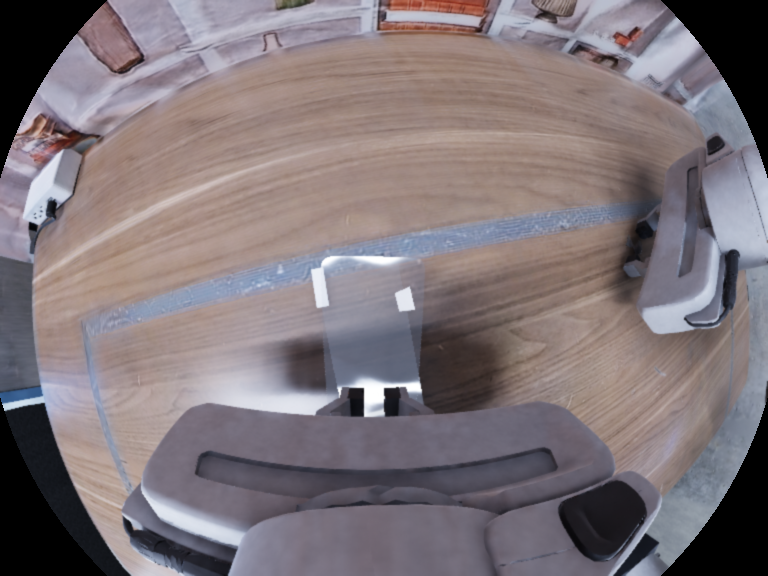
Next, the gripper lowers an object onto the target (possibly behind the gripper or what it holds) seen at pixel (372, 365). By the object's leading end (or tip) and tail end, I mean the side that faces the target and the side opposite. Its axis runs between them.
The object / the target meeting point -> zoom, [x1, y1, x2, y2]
[170, 170, 510, 510]
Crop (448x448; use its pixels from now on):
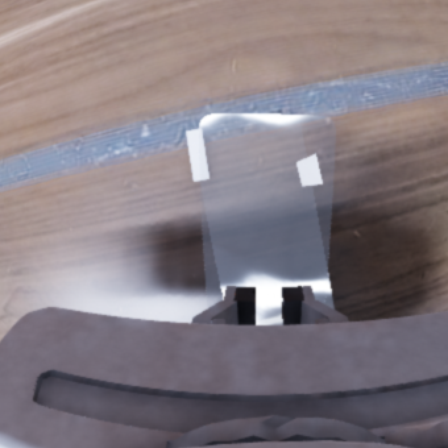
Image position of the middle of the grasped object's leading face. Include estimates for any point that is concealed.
(266, 272)
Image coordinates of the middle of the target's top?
(266, 257)
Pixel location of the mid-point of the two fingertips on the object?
(268, 297)
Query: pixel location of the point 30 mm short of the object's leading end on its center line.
(266, 306)
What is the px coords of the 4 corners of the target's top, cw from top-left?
(185, 130), (298, 110), (344, 366), (237, 385)
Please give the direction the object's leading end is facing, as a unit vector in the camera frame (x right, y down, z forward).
[-0.04, -0.18, 0.98]
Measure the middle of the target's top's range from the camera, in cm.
20.0 cm
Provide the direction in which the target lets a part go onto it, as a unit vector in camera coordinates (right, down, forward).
[-0.04, 0.10, 0.99]
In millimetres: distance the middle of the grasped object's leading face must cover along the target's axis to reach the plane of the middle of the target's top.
Unclear from nearly end-on: probably 18 to 39 mm. A look from the side would help.
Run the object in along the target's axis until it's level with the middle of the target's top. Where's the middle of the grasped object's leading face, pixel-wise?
(266, 263)
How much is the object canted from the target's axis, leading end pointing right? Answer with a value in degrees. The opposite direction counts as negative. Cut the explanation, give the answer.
0
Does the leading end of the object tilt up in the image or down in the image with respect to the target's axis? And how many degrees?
Up, 16 degrees
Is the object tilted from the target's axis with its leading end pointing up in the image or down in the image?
Up
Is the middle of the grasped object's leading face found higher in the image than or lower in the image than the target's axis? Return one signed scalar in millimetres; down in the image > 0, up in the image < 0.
3.6
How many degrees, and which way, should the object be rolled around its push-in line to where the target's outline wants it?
11° counterclockwise.
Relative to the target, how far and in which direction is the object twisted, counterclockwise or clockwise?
It's twisted 11° clockwise.
